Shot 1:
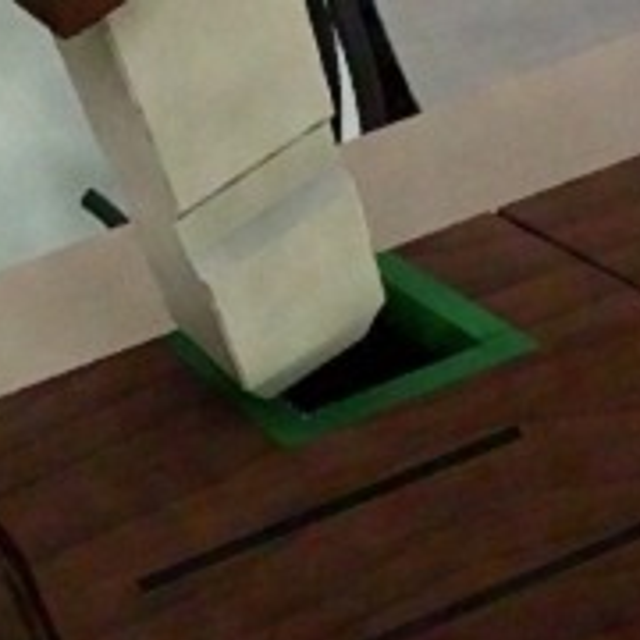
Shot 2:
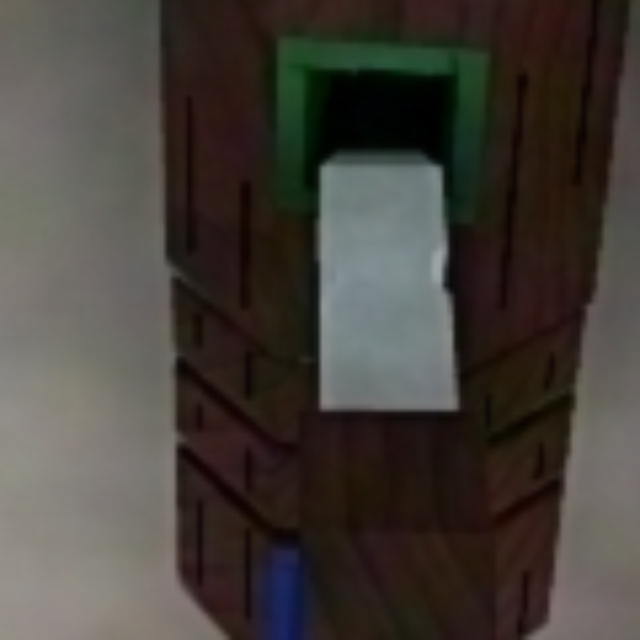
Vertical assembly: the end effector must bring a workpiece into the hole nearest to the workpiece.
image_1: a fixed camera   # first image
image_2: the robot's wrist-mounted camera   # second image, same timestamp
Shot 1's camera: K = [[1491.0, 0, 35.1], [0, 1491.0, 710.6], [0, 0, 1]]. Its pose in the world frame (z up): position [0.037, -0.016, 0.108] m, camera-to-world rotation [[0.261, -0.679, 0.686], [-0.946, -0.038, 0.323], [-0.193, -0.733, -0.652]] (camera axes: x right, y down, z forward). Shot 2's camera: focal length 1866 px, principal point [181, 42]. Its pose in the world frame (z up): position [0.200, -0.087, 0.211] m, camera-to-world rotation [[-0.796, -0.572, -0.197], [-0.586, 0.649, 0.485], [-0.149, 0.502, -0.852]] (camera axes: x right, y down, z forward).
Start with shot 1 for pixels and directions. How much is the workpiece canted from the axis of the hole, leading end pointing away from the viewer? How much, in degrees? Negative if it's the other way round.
12
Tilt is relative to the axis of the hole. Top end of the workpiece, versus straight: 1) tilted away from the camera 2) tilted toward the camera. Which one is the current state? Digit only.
2
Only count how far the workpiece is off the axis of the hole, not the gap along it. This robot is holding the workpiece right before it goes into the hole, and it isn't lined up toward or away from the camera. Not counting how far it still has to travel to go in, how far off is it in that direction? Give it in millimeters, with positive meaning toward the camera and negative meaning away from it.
+2.3 mm
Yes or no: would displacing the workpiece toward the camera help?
No
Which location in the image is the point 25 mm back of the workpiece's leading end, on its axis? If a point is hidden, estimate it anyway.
[185, 51]
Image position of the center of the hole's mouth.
[339, 340]
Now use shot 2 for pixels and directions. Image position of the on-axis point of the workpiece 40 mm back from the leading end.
[390, 524]
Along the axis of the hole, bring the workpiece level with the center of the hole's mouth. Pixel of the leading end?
[378, 170]
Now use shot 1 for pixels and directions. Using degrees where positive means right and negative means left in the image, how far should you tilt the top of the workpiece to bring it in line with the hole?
10°
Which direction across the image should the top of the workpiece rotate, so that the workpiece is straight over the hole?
Right
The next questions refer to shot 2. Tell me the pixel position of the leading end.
[377, 178]
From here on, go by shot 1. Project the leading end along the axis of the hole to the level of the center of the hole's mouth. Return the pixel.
[288, 361]
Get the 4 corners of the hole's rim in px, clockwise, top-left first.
[215, 336], [371, 277], [472, 344], [304, 410]
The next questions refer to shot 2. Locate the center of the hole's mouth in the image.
[378, 133]
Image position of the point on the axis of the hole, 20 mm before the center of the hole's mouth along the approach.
[365, 249]
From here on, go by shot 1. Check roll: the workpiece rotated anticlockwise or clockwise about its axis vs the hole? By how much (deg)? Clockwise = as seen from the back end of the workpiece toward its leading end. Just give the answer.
anticlockwise, 1°
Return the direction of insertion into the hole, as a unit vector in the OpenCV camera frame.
[0.19, 0.73, 0.65]
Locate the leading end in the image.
[286, 343]
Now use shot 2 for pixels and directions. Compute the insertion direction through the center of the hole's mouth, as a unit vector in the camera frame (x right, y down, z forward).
[0.15, -0.50, 0.85]
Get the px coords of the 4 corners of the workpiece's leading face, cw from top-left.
[329, 145], [429, 145], [424, 210], [328, 209]
